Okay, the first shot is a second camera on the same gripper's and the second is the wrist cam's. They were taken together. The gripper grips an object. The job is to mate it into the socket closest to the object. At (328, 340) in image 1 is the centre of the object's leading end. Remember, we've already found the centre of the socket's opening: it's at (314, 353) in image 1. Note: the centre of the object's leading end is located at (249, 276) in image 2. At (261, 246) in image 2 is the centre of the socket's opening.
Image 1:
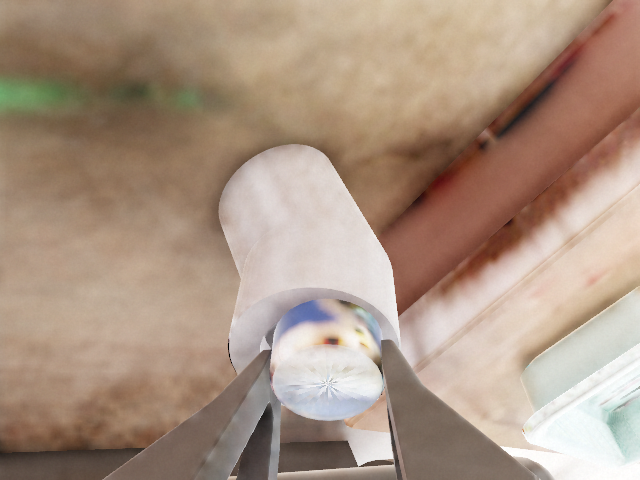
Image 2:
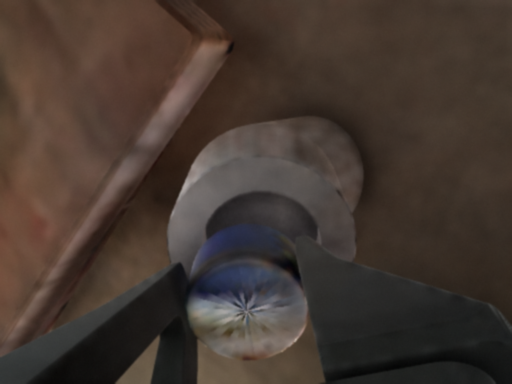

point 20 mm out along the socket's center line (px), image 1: (311, 409)
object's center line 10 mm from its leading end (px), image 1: (327, 367)
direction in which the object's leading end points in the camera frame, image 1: [0.02, -0.56, 0.83]
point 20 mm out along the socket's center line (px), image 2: (260, 286)
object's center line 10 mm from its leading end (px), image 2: (247, 296)
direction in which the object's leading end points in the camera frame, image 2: [0.02, -0.35, 0.94]
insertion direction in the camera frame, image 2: [0.02, -0.35, 0.94]
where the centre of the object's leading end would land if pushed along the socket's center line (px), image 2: (249, 272)
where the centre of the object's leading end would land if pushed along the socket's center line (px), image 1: (328, 335)

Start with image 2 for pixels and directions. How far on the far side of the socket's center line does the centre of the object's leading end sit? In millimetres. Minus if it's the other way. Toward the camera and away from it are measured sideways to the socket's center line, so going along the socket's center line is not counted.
7.7

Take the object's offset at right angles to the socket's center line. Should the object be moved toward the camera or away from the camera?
toward the camera

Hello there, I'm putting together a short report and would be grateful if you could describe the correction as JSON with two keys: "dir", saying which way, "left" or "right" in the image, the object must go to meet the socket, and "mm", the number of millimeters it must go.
{"dir": "right", "mm": 2.9}

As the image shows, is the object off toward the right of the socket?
No
